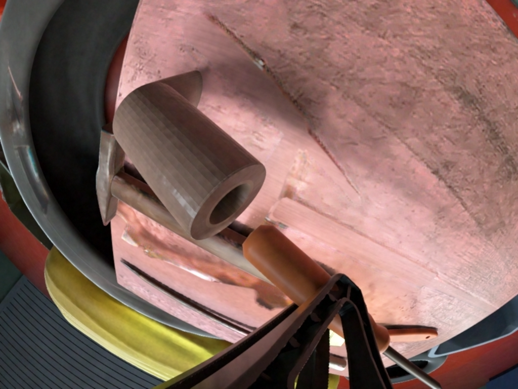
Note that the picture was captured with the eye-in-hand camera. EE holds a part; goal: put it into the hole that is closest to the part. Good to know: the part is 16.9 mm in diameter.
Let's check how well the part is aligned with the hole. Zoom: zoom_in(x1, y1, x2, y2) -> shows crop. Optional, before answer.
zoom_in(180, 150, 340, 310)
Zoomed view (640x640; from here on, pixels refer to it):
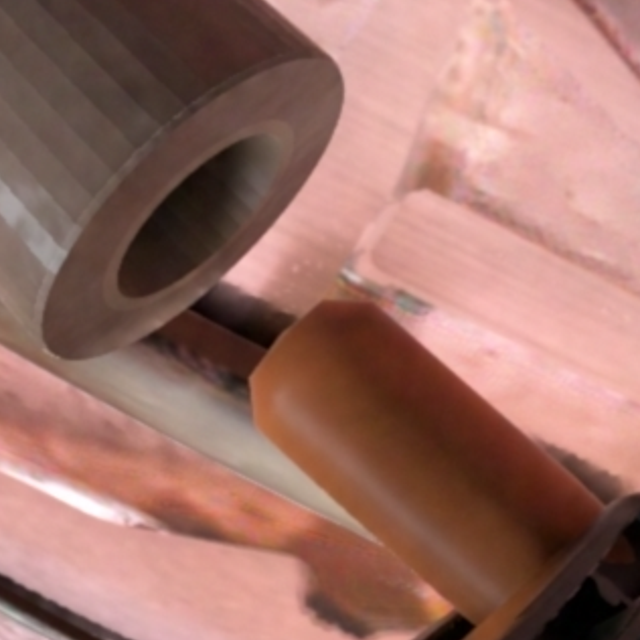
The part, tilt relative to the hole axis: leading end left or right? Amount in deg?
Left, 2 degrees
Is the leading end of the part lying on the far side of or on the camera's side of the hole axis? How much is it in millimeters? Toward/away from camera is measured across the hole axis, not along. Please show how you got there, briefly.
Leading end at (281, 334), hole at (202, 218)
Gap along the axis ≈ 9.0 mm
Pushed straight in, it lands at (215, 268)
Its miss has a component of 44.5 px away from the camera
Scale that way ≈ 3.55 px/mm
Offset = 44.5 / 3.55 = 12.5 mm
So: Far side, 12.5 mm
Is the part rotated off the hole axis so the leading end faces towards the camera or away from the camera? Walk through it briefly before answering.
If it were straight, the part would be seen about 78° from end-on
It's seen about 91° from end-on
Its tail end leans 91 - 78 = 13° away from the camera, so its leading end points towards the camera
So: Towards
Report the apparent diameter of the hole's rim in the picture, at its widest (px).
221 px
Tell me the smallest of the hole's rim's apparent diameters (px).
75 px
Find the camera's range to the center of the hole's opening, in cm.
8.0 cm
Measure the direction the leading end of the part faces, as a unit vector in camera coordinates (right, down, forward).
[-0.74, -0.67, 0.06]
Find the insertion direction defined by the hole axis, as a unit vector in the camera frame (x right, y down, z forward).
[-0.70, -0.66, 0.28]
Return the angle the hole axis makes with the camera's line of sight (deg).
70 degrees
